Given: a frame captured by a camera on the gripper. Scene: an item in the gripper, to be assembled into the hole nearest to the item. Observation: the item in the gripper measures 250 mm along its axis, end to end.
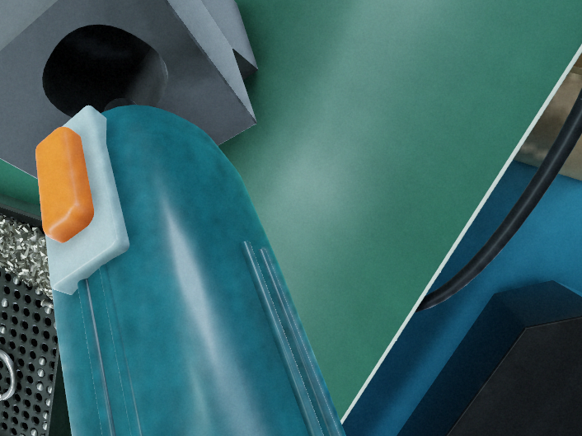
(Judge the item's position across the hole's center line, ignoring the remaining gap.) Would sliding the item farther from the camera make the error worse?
Yes

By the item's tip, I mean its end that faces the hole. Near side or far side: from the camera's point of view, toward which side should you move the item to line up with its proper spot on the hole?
Near side

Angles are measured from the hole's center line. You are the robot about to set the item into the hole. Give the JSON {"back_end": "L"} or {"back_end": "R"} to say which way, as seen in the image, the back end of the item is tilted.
{"back_end": "R"}

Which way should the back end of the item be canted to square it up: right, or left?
It should be canted left.

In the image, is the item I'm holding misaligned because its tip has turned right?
No

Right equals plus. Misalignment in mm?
2.4 mm

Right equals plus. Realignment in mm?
-2.4 mm

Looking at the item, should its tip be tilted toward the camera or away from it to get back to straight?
toward

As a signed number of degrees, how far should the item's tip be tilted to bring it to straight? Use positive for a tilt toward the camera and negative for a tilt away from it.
+6°
